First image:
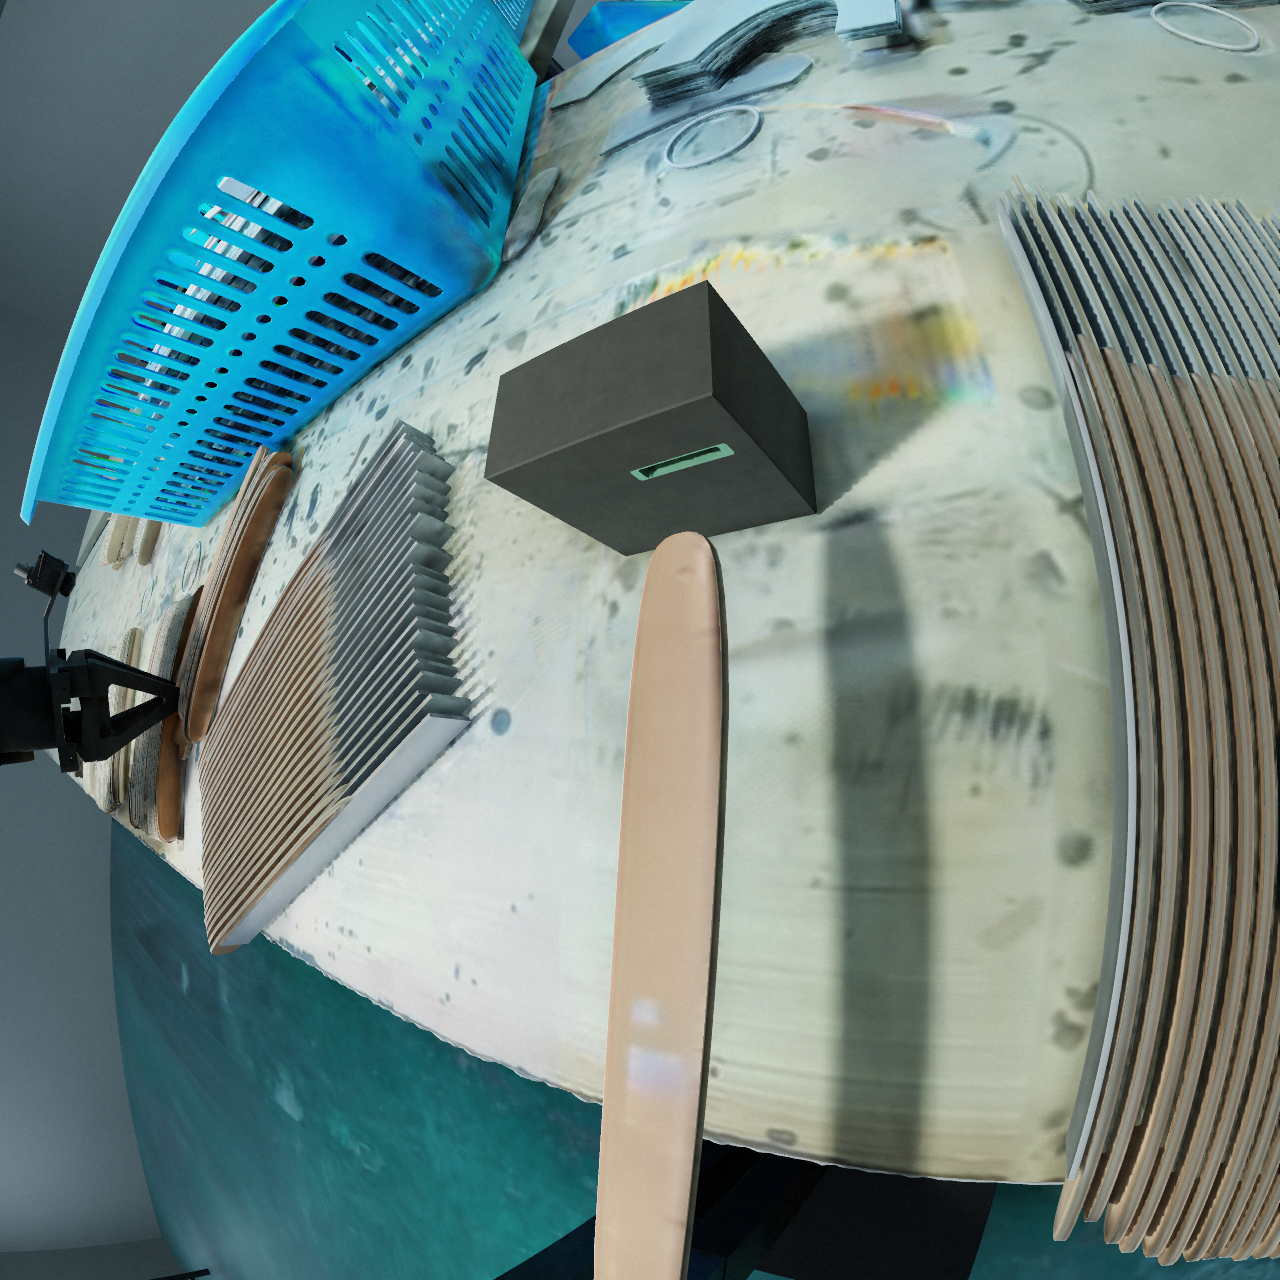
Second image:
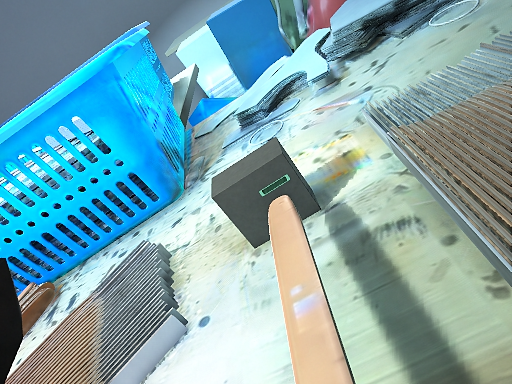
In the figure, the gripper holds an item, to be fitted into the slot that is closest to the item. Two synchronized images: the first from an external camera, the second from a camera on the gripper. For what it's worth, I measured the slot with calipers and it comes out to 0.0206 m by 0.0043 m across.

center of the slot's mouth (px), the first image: (680, 462)
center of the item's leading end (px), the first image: (683, 535)
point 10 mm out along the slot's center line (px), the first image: (680, 502)
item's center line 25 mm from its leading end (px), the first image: (679, 646)
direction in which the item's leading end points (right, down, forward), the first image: [0.06, -0.95, 0.31]
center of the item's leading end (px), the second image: (278, 199)
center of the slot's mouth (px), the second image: (274, 185)
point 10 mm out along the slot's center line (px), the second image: (276, 191)
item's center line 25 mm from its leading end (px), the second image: (283, 216)
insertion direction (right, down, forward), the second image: [-0.09, -0.47, 0.88]
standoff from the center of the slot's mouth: 17.0 mm
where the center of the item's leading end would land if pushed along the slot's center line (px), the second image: (275, 188)
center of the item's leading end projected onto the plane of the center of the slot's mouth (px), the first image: (683, 467)
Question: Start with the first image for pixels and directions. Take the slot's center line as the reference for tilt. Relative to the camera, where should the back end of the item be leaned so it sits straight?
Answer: Away from the camera
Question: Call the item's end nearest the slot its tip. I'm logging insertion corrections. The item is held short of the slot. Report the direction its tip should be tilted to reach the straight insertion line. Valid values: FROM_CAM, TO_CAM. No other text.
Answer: TO_CAM
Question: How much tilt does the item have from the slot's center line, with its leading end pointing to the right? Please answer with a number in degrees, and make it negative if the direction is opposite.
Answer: 1.5
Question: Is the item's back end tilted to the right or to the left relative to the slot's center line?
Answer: left
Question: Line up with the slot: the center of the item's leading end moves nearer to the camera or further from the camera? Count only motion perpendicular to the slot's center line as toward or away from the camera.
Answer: nearer
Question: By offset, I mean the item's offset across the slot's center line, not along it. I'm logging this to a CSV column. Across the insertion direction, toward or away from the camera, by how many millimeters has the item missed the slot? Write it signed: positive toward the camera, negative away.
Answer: -2.3
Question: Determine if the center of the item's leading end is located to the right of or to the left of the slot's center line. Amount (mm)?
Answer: 0.6 mm right
